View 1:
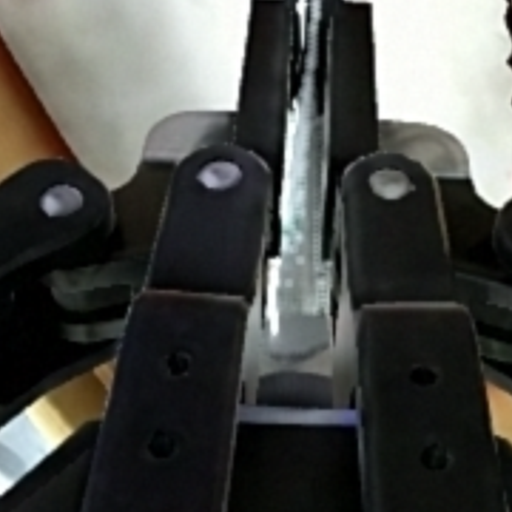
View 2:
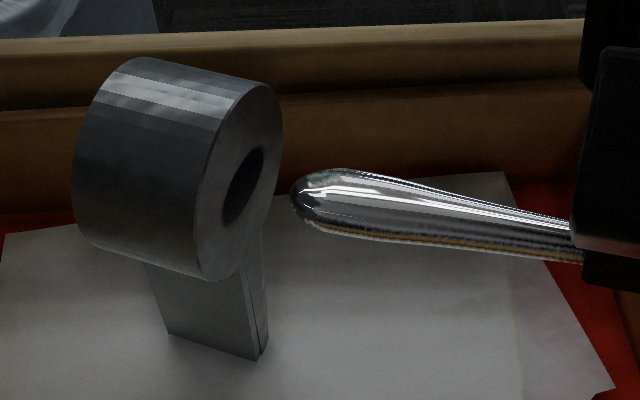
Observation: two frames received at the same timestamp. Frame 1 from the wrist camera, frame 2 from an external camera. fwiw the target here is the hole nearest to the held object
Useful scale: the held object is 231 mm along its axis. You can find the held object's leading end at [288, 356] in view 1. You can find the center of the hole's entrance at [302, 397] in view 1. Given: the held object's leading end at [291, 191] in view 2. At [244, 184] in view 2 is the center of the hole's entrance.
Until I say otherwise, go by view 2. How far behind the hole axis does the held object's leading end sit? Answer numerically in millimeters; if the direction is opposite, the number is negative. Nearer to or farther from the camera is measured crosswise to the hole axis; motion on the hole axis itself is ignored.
4.5

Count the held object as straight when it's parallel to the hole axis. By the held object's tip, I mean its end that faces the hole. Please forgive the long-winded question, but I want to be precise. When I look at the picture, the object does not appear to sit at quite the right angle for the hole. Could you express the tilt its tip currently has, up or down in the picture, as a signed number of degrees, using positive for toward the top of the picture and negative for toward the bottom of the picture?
-3°

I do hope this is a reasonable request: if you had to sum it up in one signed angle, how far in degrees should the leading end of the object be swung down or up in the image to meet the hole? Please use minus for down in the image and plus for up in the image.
+3°

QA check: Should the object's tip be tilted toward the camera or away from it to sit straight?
The tip should be tilted 4° toward the camera.

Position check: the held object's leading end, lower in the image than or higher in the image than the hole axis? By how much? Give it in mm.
higher, 1.5 mm

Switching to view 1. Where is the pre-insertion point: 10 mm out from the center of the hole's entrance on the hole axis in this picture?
[304, 372]

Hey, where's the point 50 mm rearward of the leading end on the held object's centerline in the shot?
[298, 209]

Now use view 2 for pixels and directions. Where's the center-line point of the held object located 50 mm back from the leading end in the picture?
[471, 226]

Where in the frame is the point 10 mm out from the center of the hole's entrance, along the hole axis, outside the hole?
[277, 193]

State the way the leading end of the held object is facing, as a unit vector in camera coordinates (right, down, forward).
[-0.93, -0.19, 0.32]

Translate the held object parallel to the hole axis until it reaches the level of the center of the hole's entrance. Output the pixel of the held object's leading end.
[250, 180]

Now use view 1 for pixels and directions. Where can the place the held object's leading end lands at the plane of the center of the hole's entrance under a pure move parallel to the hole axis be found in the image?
[286, 388]

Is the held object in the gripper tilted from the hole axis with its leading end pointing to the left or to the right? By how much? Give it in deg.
0°
